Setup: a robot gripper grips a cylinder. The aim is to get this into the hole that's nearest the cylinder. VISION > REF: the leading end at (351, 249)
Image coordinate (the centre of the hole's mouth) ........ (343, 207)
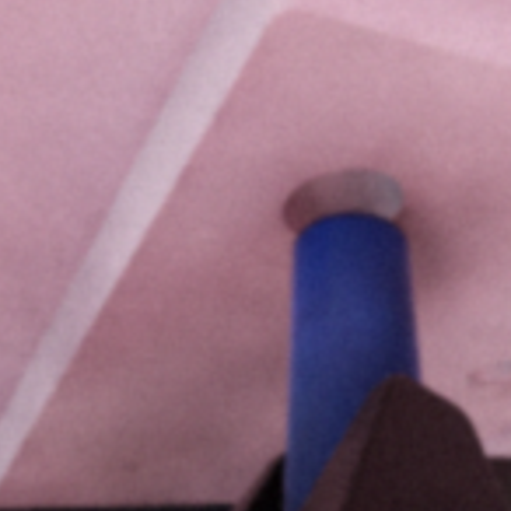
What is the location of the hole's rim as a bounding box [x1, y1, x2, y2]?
[283, 170, 402, 241]

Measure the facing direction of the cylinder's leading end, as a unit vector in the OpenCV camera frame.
[-0.03, -0.70, 0.71]

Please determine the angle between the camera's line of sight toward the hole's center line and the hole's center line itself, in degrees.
56°

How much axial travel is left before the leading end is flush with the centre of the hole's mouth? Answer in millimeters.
7.2 mm

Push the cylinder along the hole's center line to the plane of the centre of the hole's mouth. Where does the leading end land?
(341, 206)

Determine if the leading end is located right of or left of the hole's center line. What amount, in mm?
Left, 0.1 mm

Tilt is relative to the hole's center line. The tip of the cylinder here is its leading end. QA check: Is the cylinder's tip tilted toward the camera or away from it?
The tip is tilted 11° away from the camera.

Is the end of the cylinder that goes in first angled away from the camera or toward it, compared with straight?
away

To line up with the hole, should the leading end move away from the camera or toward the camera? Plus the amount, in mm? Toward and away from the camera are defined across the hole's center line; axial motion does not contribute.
Away, 0.4 mm

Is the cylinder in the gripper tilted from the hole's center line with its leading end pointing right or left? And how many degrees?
Right, 8°
